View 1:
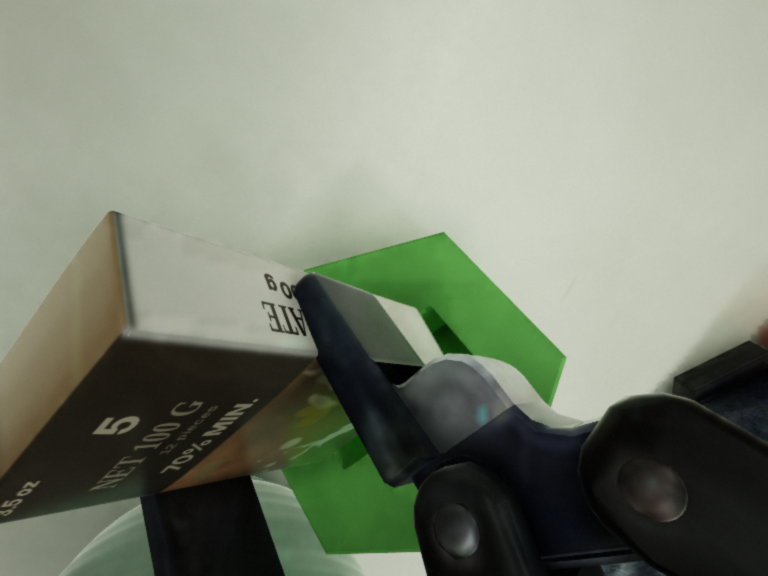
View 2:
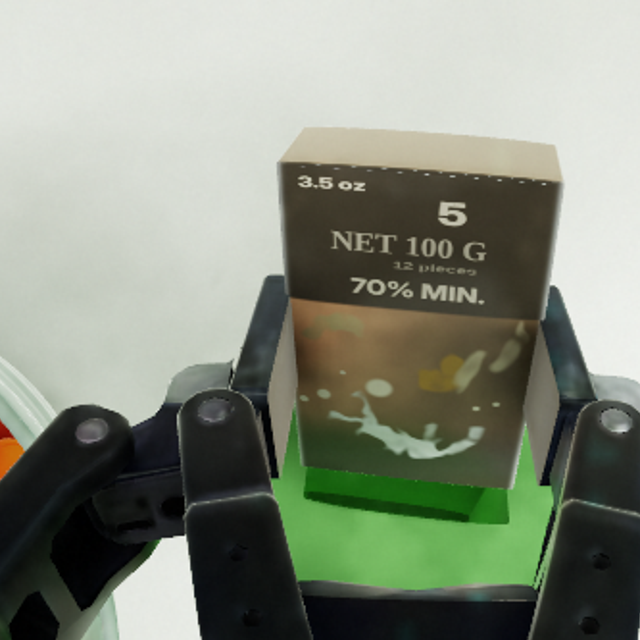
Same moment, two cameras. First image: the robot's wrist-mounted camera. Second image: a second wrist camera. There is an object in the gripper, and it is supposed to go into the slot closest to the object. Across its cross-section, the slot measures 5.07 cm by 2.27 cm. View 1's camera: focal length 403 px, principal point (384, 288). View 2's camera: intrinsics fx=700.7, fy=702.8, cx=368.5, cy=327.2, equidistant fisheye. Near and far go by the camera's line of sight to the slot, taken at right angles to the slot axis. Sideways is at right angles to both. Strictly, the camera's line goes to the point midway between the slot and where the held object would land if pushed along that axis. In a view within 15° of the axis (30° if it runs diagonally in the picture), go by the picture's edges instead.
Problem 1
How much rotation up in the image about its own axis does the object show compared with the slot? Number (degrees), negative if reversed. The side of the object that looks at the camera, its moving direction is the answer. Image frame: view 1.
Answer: -8
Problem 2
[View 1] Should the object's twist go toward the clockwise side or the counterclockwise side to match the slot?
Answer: counterclockwise
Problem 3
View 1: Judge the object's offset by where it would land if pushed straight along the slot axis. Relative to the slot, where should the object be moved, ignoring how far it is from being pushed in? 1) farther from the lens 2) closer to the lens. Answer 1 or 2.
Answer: 2
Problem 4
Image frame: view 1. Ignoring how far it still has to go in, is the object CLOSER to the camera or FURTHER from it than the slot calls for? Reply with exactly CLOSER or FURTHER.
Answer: FURTHER
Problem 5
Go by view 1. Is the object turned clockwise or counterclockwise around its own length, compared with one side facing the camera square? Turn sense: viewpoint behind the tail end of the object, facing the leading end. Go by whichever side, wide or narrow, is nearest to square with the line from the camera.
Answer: counterclockwise
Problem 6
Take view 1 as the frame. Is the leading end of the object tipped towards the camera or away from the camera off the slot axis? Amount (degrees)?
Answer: 14 deg towards
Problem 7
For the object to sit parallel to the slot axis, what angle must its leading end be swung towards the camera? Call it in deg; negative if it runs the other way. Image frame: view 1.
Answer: -14
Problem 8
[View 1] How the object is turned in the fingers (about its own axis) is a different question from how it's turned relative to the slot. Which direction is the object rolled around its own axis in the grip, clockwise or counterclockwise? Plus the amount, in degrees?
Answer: 7 deg clockwise
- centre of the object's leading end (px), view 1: (367, 385)
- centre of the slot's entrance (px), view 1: (387, 386)
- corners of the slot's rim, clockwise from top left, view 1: (306, 408), (427, 301), (478, 360), (345, 473)
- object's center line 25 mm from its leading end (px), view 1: (301, 383)
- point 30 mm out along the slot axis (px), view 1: (341, 384)
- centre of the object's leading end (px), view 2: (410, 449)
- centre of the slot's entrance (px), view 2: (409, 476)
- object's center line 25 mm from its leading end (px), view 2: (415, 366)
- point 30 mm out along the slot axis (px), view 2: (442, 400)
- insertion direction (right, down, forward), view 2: [-0.19, 0.70, 0.69]
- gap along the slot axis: 9 mm
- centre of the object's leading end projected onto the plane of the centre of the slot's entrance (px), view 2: (402, 469)
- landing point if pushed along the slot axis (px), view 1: (378, 385)
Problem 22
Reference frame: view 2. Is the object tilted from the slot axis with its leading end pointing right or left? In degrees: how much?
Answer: 13 deg right
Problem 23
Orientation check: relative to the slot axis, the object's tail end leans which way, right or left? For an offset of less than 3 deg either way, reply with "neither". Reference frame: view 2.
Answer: left
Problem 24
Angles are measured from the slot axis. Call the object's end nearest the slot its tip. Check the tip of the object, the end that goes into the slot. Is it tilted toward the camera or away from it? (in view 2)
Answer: Toward the camera
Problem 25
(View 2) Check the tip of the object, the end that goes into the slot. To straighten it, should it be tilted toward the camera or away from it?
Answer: Away from it
